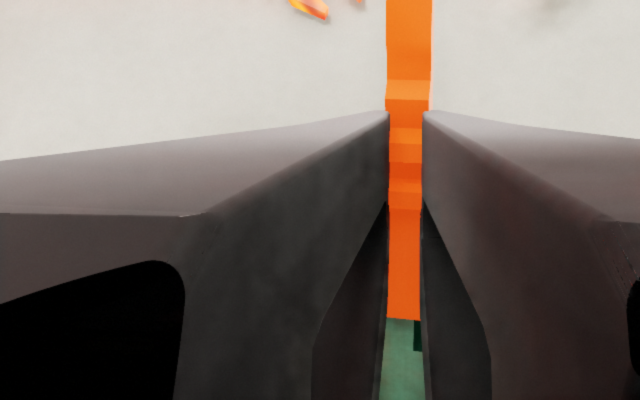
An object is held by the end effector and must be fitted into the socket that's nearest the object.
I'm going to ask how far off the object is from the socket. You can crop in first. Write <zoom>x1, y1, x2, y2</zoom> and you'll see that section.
<zoom>200, 40, 550, 390</zoom>
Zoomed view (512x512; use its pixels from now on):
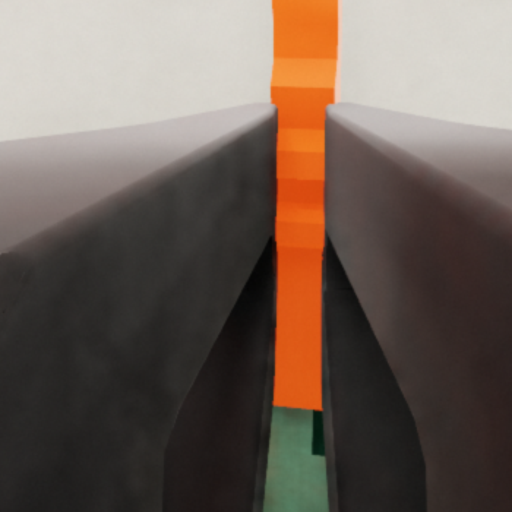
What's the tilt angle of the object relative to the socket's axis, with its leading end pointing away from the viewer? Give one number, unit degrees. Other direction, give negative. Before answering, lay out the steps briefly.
If it were straight, the object would be seen about 56° from end-on
It's seen about 55° from end-on
Its back end leans 56 - 55 = 1° toward the viewer, so its leading end points away from the viewer
Answer: +1
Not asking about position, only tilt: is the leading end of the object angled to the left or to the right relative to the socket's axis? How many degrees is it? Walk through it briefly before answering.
Leading end at (300, 403)
30 mm back along its center line: (304, 115)
If it were straight, that would be at (330, 115)
The difference has a component of 25.6 px to the left
At about 11.62 px/mm, that's 25.6 / 11.62 = 2.2 mm
Its back end leans asin(2.2 / 30) = 4° that way, so its leading end points to the right
Answer: Right, 4 degrees
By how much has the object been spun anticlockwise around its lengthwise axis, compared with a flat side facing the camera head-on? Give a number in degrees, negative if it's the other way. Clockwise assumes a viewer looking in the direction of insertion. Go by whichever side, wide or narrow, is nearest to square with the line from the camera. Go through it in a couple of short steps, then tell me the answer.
Across its leading end, its midline runs from (273, 400) to (327, 405)
Square to the camera, that would run from (273, 402) to (327, 404)
So it's rolled about 7° clockwise
Answer: -7
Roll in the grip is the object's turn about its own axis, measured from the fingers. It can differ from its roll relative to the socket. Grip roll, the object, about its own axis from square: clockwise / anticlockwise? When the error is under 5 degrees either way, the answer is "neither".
Clockwise
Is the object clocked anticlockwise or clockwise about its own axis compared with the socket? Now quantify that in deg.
Clockwise, 6 degrees
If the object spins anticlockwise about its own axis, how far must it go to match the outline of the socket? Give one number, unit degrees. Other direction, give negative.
+6
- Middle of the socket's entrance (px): (354, 423)
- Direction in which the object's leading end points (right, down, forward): [0.04, 0.90, 0.43]
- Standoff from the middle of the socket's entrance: 1.9 mm
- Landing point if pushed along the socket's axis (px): (298, 418)
